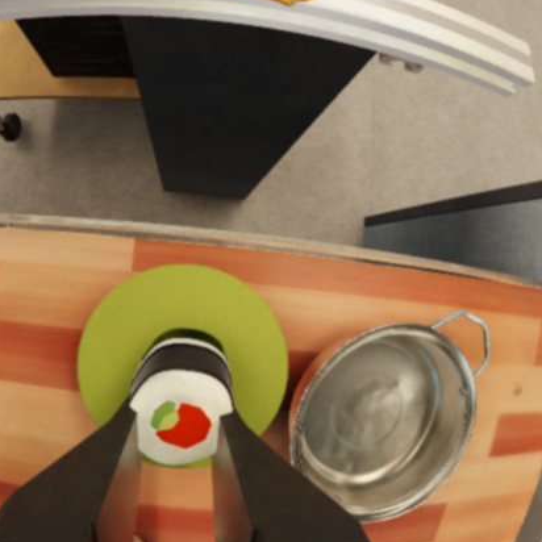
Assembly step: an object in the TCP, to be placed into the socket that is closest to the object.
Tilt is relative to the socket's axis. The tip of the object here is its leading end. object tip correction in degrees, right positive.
-2
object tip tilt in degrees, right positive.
2
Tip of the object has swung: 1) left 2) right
2
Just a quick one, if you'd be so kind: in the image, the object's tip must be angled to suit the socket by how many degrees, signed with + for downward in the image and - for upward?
+10°
